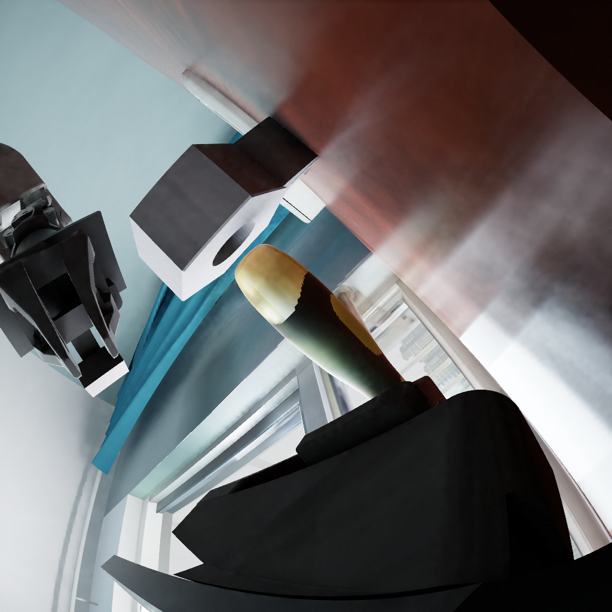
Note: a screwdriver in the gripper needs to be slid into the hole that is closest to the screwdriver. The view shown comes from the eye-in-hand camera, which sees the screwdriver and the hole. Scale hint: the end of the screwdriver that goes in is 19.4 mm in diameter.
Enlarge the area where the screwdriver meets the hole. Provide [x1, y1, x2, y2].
[140, 210, 370, 440]
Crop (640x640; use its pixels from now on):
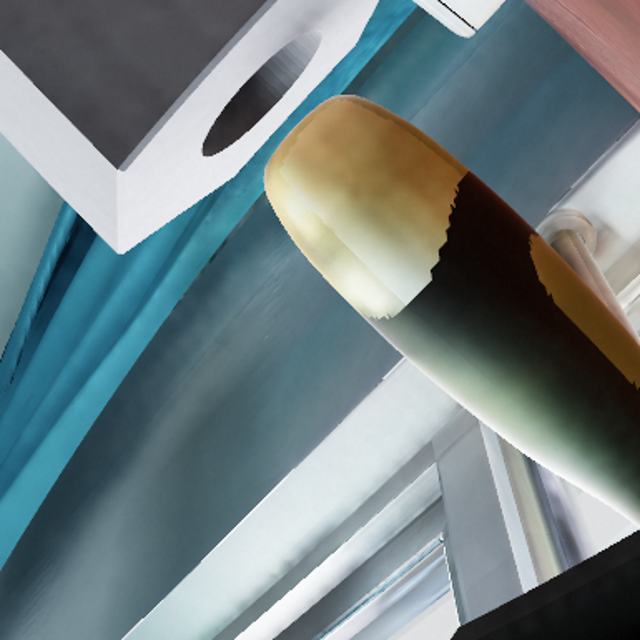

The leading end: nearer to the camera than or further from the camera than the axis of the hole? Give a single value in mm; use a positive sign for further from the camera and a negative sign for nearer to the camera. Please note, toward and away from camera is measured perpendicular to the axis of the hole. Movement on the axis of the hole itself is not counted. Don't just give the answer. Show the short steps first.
Leading end at (294,128), hole at (262,93)
Gap along the axis ≈ 6.3 mm
Pushed straight in, it lands at (255,91)
Its miss has a component of 7.1 px nearer to the camera
Scale that way ≈ 1.91 px/mm
Offset = 7.1 / 1.91 = 3.7 mm
So: -3.7

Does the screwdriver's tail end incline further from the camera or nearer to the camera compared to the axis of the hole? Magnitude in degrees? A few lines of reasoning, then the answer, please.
Leading end at (294,128)
50 mm back along its center line: (608,421)
If it were straight, that would be at (609,423)
The difference has a component of 2.0 px further from the camera
At about 2.75 px/mm, that's 2.0 / 2.75 = 0.7 mm
Its tail end leans asin(0.7 / 50) = 1° that way, so its leading end points nearer to the camera
So: 1° further
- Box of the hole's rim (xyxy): [201, 29, 322, 157]
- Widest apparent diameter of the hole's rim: 172 px
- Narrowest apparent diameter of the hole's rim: 38 px
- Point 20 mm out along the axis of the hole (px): (384,208)
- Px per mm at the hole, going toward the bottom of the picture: 8.5
